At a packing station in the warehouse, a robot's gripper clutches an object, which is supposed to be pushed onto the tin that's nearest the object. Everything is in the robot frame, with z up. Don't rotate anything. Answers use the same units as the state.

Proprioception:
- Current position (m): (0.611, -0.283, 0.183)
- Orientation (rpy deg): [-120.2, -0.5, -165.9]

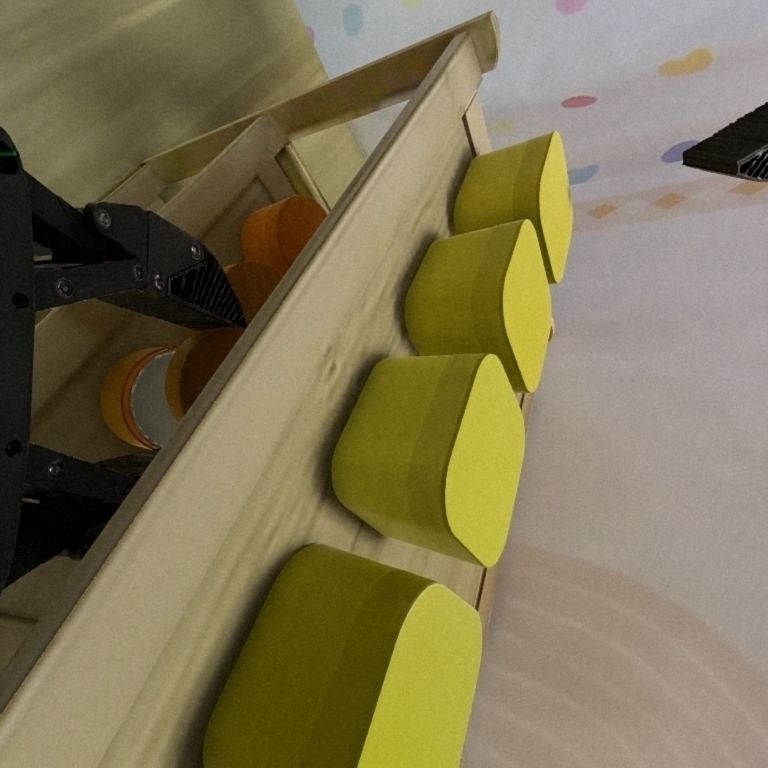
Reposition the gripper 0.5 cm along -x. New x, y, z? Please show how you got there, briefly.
Now at (0.611, -0.283, 0.183)
Move by (-0.005, 0.000, 0.000)
x: 0.611 - 0.005 = 0.606
y: -0.283 + 0.000 = -0.283
z: 0.183 + 0.000 = 0.183
Answer: (0.606, -0.283, 0.183)
